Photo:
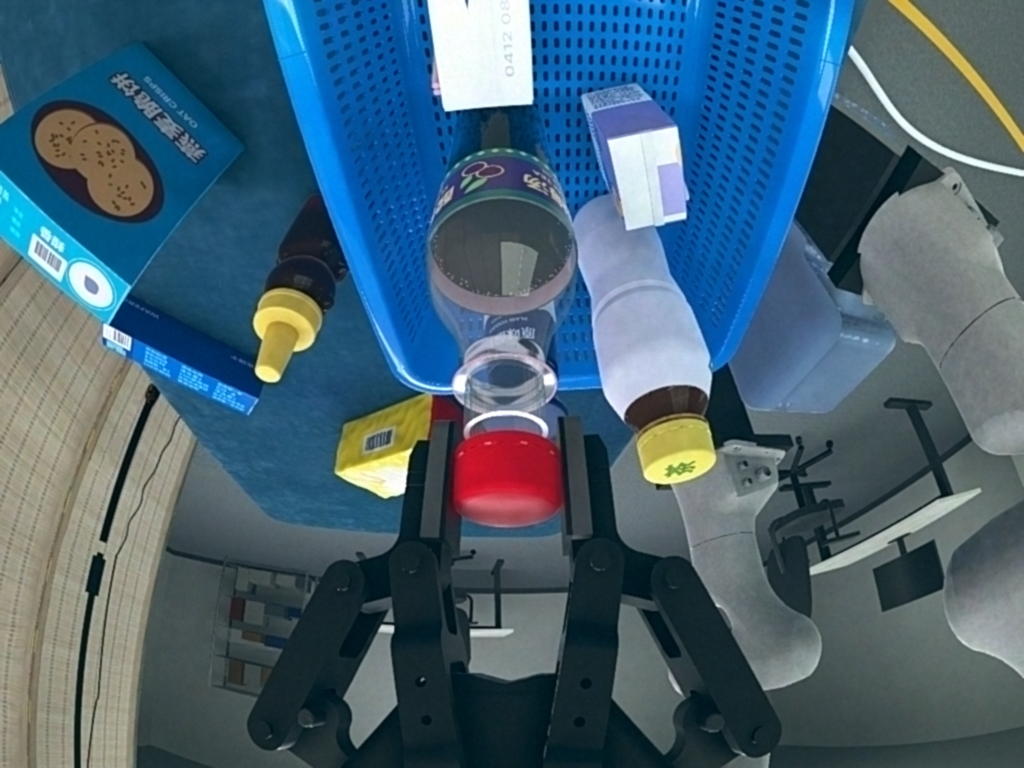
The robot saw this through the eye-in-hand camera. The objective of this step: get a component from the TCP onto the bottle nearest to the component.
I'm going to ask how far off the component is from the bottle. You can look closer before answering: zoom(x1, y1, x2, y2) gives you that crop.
zoom(440, 360, 610, 530)
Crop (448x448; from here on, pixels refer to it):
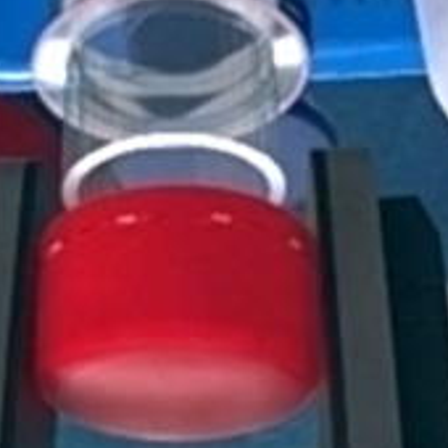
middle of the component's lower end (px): (177, 256)
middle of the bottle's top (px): (173, 194)
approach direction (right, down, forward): [-0.03, -0.81, 0.59]
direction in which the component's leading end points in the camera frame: [-0.01, -0.79, 0.62]
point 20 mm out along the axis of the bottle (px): (178, 362)
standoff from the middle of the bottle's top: 6.1 mm
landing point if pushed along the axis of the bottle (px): (176, 208)
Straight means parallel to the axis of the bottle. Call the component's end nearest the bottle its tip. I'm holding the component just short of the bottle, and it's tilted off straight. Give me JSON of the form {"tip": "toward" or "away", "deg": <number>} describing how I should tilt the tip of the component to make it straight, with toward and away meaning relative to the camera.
{"tip": "toward", "deg": 2}
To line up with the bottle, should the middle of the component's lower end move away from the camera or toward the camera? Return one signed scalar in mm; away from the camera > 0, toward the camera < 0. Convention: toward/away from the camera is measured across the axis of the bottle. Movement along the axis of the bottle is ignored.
-3.0
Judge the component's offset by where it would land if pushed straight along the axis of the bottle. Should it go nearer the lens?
Yes
